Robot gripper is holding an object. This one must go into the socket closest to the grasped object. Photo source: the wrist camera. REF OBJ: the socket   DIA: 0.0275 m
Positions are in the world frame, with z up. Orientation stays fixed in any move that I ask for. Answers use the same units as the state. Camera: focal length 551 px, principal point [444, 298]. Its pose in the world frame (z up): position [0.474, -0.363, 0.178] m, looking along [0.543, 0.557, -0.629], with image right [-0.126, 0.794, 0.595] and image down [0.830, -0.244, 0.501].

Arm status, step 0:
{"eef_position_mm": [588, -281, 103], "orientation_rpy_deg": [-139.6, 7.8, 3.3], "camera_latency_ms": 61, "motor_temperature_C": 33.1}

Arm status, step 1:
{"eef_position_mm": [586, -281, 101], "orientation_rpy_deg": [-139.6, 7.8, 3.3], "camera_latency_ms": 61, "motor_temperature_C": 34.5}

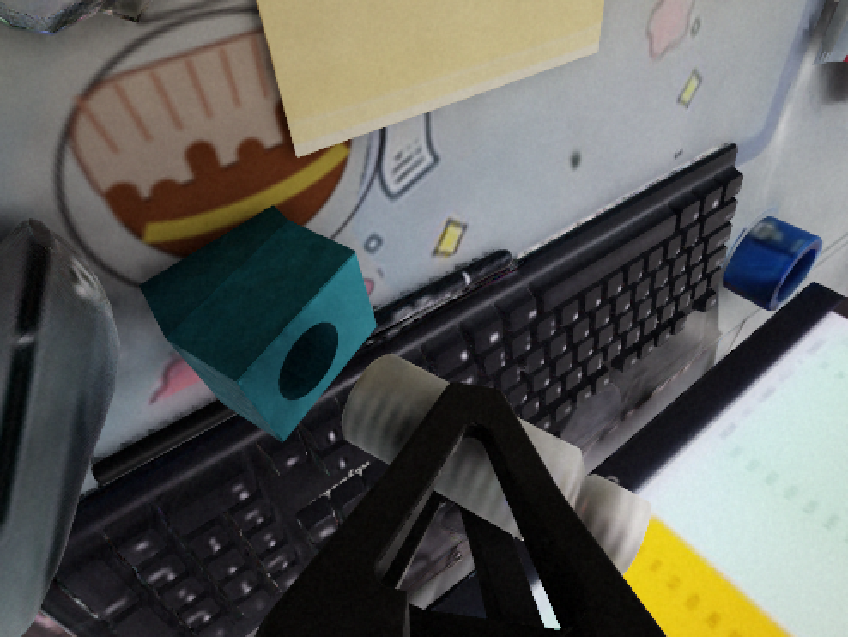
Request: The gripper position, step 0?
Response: [588, -281, 103]
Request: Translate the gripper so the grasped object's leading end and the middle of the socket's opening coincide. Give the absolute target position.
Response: [594, -284, 72]
